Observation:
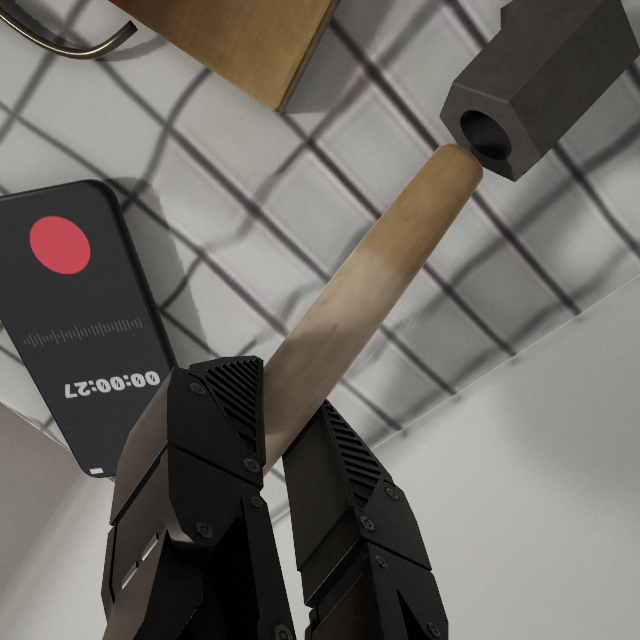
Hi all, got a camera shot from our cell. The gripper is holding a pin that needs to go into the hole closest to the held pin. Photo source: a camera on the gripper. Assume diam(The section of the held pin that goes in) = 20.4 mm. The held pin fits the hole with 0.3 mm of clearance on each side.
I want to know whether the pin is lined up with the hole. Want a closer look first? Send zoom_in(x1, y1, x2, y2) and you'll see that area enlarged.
zoom_in(270, 110, 520, 360)
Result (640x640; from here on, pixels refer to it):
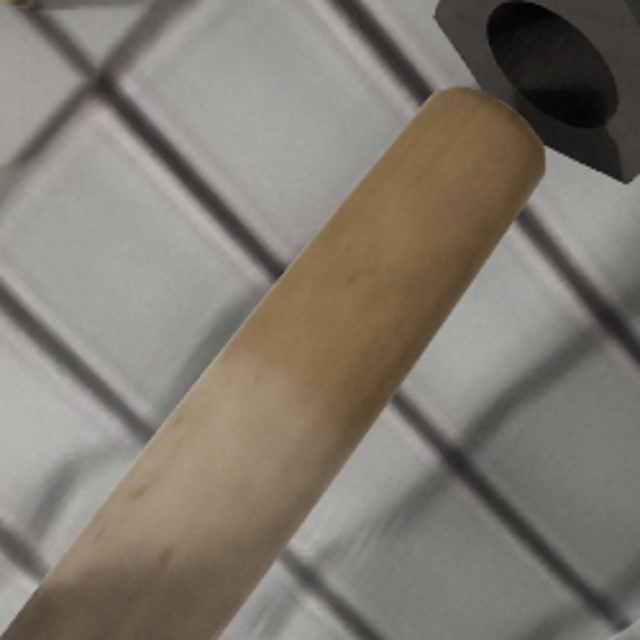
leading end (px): [502, 116]
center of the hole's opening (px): [550, 67]
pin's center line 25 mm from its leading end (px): [381, 275]
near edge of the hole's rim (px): [582, 33]
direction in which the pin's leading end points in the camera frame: [0.59, -0.79, -0.19]
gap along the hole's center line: 8.8 mm
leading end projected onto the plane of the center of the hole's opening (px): [549, 65]
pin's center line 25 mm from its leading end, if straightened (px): [369, 258]

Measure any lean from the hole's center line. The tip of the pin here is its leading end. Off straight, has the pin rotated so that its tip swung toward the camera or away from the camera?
Toward the camera

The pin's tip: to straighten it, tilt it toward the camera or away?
Away, by 8°.

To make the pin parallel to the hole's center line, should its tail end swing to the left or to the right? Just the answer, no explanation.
left

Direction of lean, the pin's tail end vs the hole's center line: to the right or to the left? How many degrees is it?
right, 6°
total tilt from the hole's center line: 10°
